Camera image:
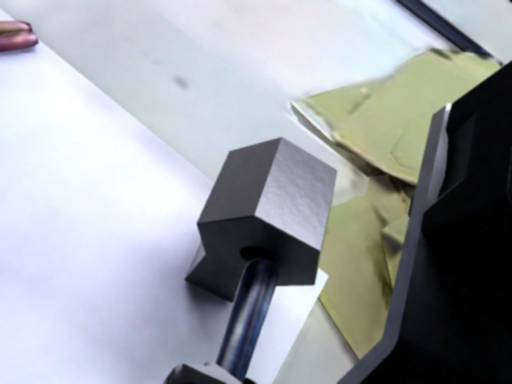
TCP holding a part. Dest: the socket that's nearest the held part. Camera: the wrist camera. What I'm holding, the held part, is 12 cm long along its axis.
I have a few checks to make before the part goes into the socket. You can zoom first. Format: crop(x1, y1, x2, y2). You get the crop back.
crop(150, 190, 340, 380)
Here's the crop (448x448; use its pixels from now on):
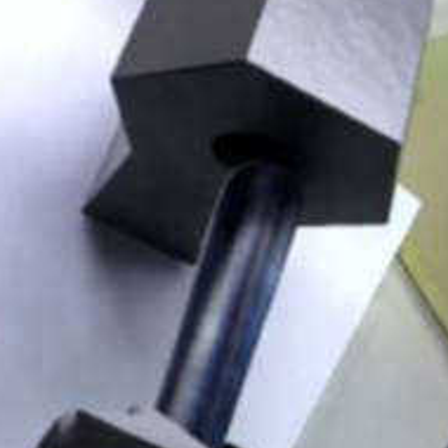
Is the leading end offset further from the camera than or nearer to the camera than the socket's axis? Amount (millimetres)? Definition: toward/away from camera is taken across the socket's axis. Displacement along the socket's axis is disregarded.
4.1 mm further
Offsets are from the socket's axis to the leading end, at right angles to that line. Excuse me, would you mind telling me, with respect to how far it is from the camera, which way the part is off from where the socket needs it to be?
Too far from the camera
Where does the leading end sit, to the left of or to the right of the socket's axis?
right
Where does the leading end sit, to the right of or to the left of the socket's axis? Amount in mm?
4.1 mm right
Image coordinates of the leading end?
(268, 178)
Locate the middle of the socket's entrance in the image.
(253, 156)
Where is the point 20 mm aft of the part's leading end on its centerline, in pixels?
(237, 273)
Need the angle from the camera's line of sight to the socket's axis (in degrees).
62.4
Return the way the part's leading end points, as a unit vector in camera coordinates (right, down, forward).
[0.29, -0.75, 0.60]
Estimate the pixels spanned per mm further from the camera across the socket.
2.5
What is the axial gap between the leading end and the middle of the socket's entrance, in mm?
1.3
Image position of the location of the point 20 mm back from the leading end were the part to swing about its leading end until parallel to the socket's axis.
(239, 274)
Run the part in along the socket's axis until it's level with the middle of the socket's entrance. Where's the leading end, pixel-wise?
(270, 172)
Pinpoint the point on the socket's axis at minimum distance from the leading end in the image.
(251, 162)
